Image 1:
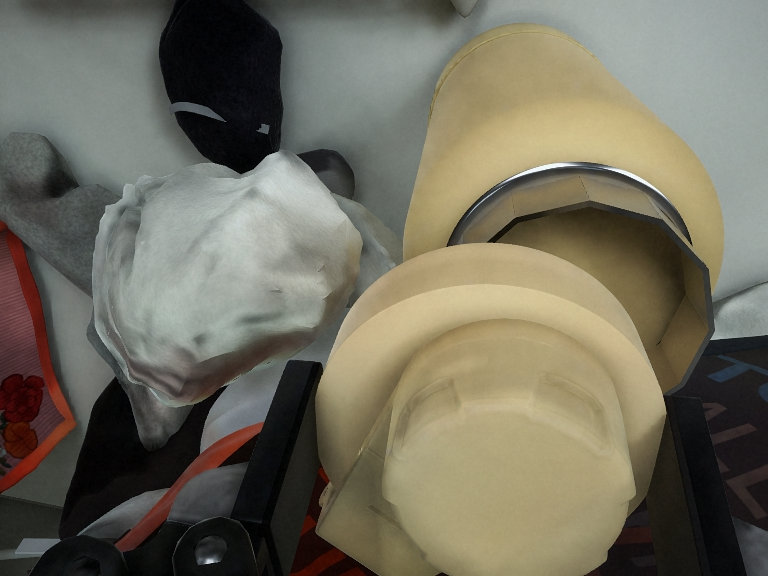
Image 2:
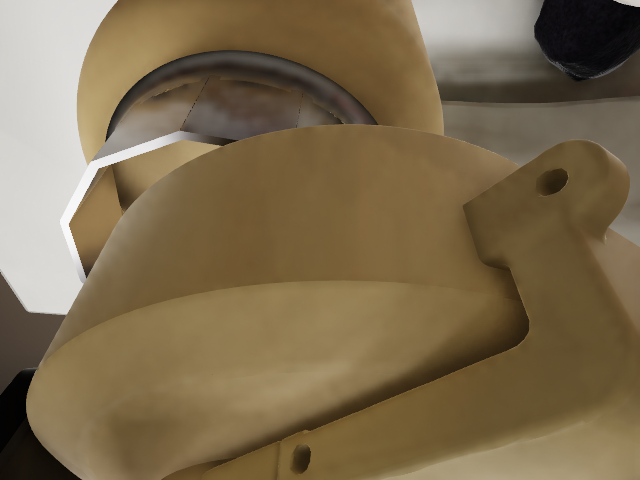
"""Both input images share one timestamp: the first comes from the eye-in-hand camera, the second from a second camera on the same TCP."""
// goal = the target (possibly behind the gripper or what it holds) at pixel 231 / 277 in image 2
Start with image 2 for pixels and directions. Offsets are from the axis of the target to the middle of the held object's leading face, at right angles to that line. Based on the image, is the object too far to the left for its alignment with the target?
No
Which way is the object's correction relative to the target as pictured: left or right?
Left
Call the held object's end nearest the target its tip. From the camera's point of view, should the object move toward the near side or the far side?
Toward the far side.
